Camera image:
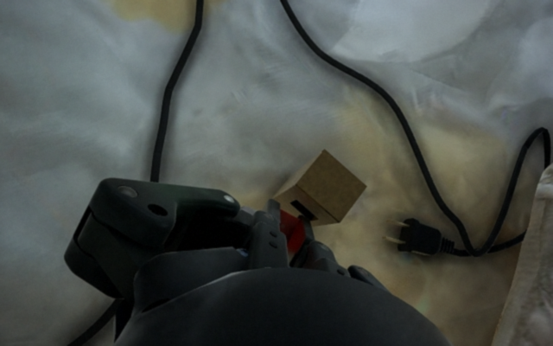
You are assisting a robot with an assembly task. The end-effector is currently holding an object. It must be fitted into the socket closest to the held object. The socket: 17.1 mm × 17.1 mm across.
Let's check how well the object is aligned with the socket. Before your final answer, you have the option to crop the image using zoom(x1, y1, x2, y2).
zoom(260, 140, 360, 240)
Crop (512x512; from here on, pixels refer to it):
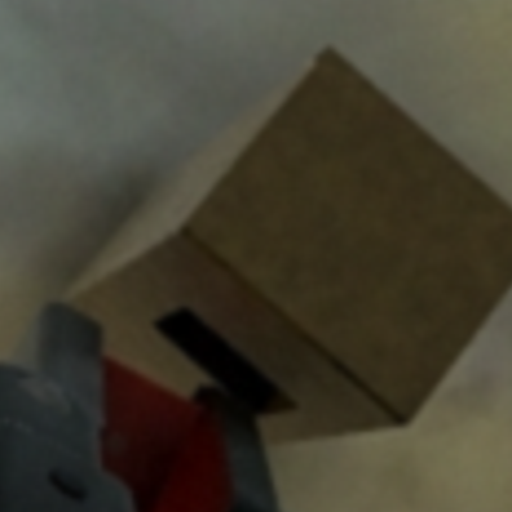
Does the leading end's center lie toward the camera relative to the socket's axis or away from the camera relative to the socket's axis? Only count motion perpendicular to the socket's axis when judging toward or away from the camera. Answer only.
toward
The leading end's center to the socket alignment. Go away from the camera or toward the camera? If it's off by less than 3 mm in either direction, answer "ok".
away
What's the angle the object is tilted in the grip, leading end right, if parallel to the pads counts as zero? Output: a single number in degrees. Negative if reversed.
-1
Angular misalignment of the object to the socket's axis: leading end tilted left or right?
left
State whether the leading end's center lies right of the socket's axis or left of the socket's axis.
left
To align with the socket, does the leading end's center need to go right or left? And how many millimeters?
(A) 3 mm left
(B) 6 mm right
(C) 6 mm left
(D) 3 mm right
B
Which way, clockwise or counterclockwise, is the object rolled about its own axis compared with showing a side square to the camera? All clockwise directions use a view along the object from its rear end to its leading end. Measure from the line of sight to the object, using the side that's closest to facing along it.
clockwise
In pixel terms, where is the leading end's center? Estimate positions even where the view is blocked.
[132, 383]
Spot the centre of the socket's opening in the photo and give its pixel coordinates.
[222, 363]
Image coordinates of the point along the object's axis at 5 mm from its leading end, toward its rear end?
[112, 424]
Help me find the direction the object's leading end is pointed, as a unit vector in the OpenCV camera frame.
[0.45, -0.84, 0.30]
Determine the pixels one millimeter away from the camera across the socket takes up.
2.2
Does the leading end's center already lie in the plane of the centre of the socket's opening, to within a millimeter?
no
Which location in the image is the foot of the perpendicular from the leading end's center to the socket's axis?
[170, 429]
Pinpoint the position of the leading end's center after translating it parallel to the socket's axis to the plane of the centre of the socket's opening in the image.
[186, 316]
